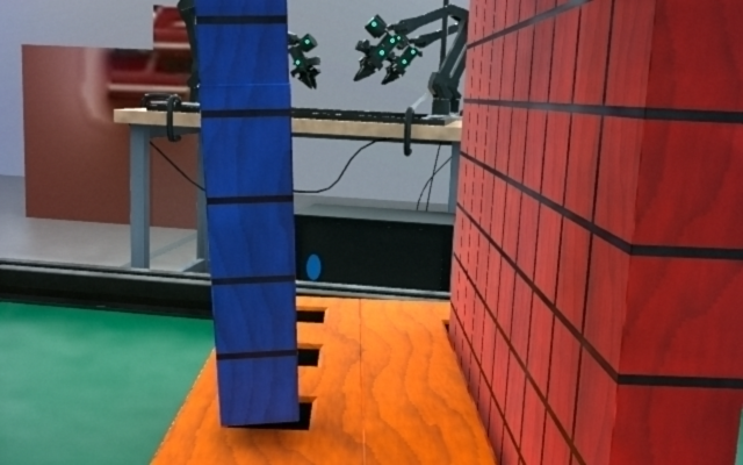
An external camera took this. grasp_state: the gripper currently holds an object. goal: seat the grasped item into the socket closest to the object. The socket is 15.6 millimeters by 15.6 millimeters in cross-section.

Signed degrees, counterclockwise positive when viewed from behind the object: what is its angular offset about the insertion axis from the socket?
+7.0
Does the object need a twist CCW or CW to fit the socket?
It needs a 7.0° twist CW.
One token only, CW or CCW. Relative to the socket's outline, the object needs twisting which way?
CW
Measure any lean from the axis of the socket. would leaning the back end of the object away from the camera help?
yes
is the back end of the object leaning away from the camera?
no
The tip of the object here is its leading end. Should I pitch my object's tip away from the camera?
No.
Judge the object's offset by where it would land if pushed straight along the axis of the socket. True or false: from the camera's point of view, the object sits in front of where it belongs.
True
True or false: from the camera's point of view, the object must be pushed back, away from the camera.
True
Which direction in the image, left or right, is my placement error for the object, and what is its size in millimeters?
Left, 2 mm
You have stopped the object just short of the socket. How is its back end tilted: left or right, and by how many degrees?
Left, 3.3°
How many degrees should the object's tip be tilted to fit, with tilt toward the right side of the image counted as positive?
-3.3°
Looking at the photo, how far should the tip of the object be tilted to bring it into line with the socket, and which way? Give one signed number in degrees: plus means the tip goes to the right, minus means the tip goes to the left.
-3.3°
